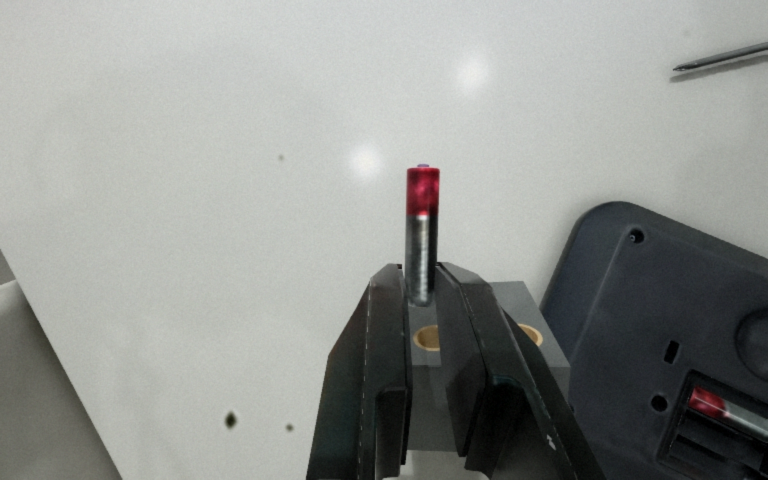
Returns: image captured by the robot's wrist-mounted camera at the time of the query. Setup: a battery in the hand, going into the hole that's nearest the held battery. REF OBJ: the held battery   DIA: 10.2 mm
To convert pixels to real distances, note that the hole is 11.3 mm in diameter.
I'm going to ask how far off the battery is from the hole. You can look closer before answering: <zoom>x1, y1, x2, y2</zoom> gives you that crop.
<zoom>350, 190, 550, 390</zoom>
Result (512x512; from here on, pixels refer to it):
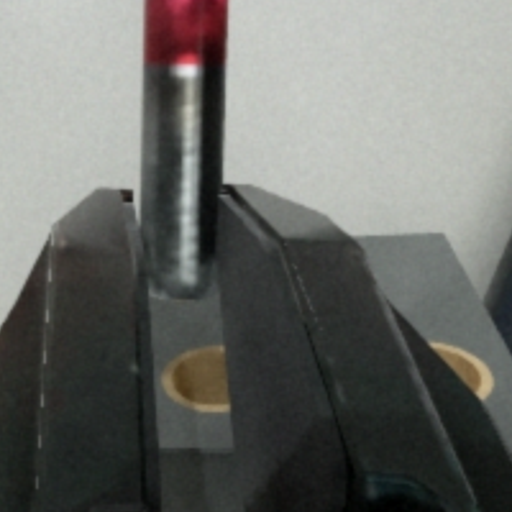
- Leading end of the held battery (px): [178, 292]
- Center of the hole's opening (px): [214, 377]
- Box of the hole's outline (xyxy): [171, 351, 258, 405]
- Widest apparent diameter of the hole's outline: 87 px
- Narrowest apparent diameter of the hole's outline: 53 px
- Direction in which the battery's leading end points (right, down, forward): [-0.01, 0.99, 0.12]
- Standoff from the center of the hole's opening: 13.2 mm
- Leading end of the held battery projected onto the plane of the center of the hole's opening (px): [186, 379]
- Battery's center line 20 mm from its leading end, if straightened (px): [165, 145]

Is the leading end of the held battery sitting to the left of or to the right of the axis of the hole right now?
Left

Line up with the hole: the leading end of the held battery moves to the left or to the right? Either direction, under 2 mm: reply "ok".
Right

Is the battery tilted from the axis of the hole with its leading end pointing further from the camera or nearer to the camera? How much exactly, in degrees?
13.5 degrees nearer

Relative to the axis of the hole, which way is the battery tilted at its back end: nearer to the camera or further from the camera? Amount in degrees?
13.5 degrees further

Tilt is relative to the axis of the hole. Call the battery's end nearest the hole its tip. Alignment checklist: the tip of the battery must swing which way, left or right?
right

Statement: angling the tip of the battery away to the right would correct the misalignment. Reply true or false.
true
